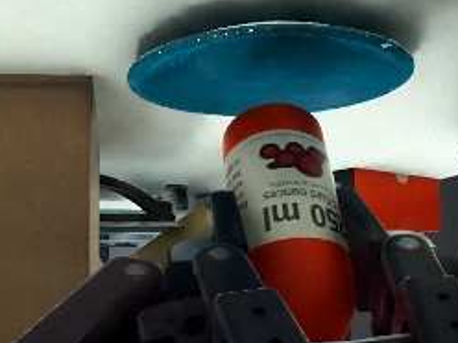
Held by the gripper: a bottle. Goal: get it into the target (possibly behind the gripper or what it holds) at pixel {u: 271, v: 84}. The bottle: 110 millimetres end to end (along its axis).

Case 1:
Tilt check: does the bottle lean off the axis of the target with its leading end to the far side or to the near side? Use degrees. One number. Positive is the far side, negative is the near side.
32
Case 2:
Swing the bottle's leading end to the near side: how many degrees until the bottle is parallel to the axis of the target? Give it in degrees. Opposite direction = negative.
32
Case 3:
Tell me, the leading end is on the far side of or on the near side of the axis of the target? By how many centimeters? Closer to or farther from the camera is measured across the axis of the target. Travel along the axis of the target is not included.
Can't tell exactly from this view: somewhere between 0.6 cm to the near side and 0.4 cm to the far side. I'd look again from closer, or from another side.
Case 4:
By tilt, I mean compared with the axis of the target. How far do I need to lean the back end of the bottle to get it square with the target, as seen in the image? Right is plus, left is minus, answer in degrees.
-5°
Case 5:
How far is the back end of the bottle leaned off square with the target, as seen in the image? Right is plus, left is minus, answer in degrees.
5°
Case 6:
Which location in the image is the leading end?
x=271, y=134
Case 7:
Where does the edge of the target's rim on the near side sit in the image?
x=269, y=37
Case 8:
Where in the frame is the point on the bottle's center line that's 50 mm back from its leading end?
x=290, y=262
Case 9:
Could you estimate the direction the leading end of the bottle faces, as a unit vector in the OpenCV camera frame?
[-0.01, -0.73, 0.69]
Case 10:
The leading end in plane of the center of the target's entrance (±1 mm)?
no
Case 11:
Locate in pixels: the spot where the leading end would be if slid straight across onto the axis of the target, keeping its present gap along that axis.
x=274, y=134
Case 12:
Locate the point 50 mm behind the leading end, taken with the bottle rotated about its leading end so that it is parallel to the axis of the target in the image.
x=276, y=284
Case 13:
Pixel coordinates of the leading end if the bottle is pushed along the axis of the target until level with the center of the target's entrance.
x=269, y=84
